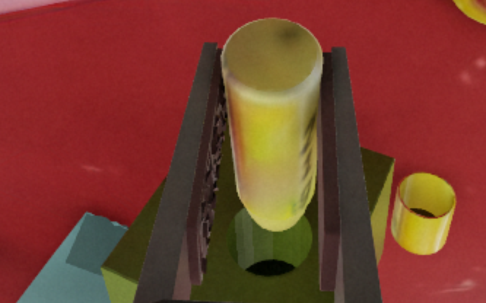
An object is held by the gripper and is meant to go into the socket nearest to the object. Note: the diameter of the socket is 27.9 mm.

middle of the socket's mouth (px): (269, 236)
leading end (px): (276, 205)
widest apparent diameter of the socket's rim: 86 px
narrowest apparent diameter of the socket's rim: 76 px
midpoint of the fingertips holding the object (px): (273, 77)
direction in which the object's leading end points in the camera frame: [0.02, 0.67, 0.74]
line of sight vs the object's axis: 24°
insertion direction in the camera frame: [0.02, 0.81, 0.59]
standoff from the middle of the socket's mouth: 10.1 mm
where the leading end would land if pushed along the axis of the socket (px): (277, 224)
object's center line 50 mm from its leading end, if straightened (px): (273, 96)
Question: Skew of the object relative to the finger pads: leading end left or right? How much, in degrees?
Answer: right, 1°
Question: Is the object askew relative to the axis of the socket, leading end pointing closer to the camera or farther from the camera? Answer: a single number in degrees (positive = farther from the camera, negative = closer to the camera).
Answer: 11
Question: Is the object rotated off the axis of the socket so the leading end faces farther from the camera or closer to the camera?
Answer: farther
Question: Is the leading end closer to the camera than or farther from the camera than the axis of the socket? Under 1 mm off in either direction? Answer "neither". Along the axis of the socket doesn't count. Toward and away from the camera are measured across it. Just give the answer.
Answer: farther
